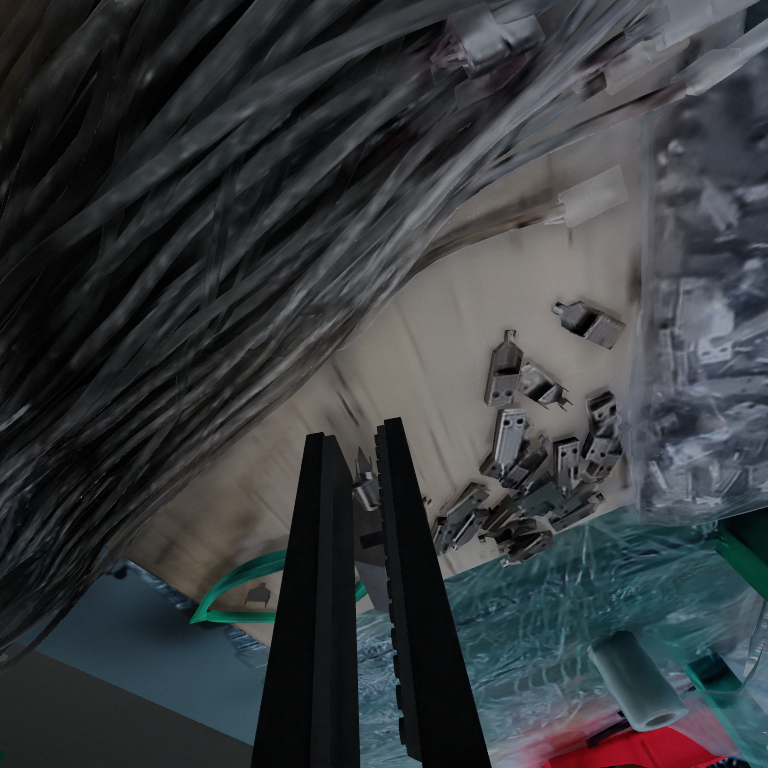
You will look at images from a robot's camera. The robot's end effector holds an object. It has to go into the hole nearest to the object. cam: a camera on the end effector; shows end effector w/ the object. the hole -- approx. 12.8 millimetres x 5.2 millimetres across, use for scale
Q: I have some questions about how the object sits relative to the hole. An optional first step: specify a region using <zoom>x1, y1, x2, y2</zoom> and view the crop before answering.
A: <zoom>240, 340, 470, 570</zoom>
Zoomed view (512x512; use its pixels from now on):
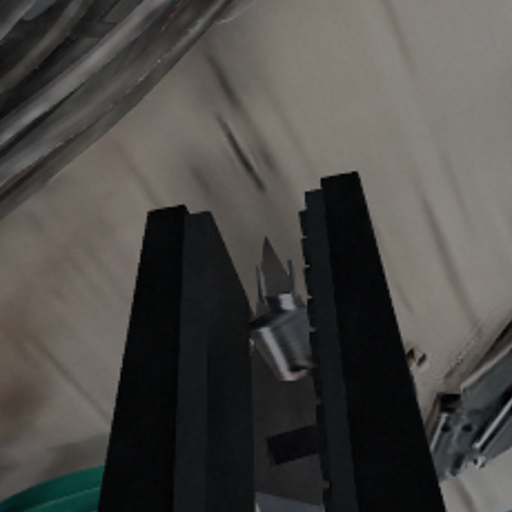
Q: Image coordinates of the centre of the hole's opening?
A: (306,441)
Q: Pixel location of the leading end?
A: (315,361)
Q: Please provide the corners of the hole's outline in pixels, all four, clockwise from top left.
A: (265,438), (341,415), (348,443), (269,467)
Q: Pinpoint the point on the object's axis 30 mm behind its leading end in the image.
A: (282,292)
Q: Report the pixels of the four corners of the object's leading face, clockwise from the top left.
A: (276,353), (351,339), (356,368), (279,382)
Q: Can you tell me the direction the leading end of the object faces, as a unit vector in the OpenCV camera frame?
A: [0.14, 0.54, 0.83]
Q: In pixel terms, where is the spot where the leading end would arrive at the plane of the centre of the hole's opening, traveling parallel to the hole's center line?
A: (330,405)
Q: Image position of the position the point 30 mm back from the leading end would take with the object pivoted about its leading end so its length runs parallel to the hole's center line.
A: (271,225)
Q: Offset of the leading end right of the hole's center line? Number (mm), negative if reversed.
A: +5.5
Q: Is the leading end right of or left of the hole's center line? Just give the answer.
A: Right
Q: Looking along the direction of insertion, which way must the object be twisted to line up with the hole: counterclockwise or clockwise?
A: counterclockwise
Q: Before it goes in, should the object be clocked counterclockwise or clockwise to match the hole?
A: counterclockwise
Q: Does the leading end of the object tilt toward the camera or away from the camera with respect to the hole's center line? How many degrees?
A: Away, 20 degrees
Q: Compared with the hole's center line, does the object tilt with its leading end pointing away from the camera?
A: Yes
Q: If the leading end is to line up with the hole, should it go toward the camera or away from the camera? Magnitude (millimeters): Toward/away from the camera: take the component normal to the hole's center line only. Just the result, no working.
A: Toward, 4.6 mm
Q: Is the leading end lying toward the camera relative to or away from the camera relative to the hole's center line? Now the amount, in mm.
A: Away, 4.6 mm
